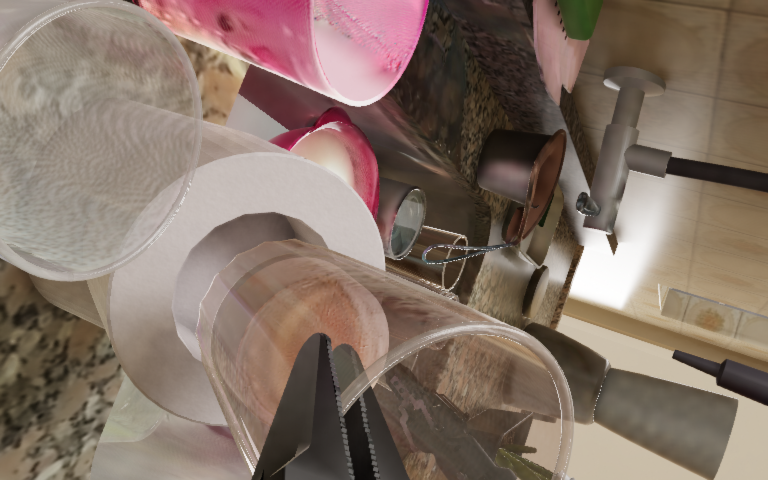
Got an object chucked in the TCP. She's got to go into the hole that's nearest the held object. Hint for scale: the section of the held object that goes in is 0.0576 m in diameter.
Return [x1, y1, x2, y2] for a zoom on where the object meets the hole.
[0, 50, 430, 480]
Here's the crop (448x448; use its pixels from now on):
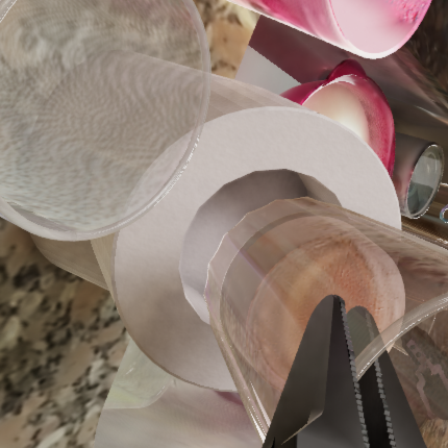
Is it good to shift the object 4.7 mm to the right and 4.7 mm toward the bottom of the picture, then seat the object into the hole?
Yes. It's already straight, so go ahead.
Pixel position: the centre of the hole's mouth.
[270, 256]
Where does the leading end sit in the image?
[288, 278]
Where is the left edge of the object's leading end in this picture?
[202, 296]
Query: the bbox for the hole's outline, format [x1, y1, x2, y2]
[178, 169, 352, 338]
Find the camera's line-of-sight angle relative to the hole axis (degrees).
28 degrees
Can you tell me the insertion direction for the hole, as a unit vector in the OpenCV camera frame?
[-0.47, -0.27, 0.84]
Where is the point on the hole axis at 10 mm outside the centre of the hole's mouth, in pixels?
[280, 266]
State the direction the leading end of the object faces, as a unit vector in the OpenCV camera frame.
[-0.48, -0.26, 0.84]
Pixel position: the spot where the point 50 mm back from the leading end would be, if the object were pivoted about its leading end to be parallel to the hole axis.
[363, 355]
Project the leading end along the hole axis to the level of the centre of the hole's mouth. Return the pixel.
[255, 245]
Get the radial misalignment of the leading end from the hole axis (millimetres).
6.7 mm
